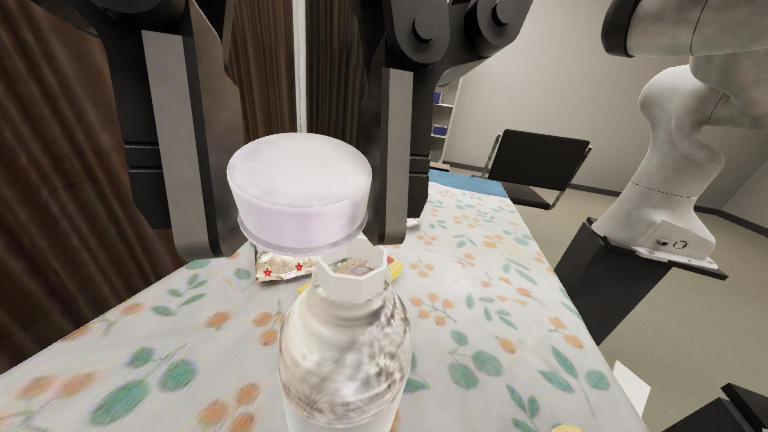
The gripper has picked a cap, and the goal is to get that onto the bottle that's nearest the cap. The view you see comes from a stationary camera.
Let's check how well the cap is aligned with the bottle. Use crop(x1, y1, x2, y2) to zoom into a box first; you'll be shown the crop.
crop(140, 60, 460, 380)
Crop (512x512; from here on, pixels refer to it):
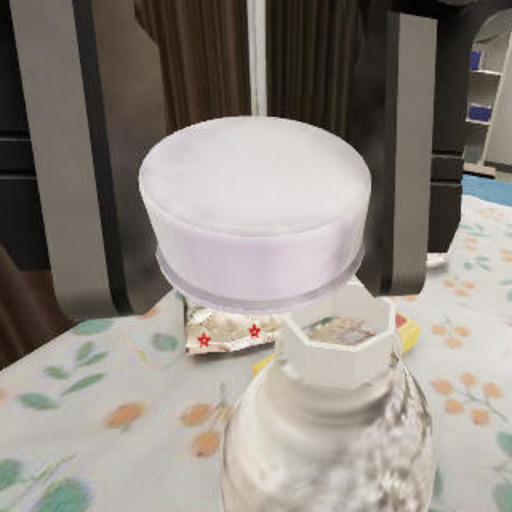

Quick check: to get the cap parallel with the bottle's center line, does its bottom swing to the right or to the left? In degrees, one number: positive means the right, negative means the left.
1

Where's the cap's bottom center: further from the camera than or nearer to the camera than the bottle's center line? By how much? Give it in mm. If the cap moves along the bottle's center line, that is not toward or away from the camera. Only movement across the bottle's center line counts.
nearer, 9.7 mm

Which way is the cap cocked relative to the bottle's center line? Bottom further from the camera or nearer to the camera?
further

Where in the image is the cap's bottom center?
(269, 236)

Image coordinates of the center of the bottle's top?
(342, 310)

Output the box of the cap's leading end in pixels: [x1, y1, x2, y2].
[157, 181, 364, 317]

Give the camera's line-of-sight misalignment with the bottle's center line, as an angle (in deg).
52°

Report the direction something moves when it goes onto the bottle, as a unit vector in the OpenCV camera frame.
[-0.12, 0.87, 0.47]

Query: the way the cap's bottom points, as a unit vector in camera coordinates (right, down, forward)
[-0.18, 0.71, 0.68]

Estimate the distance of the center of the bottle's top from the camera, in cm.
8.3 cm

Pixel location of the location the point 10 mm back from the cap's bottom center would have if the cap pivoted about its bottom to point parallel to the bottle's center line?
(266, 177)

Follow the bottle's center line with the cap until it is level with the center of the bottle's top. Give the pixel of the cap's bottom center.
(274, 343)

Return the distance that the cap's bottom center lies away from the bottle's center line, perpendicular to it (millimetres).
16.8 mm
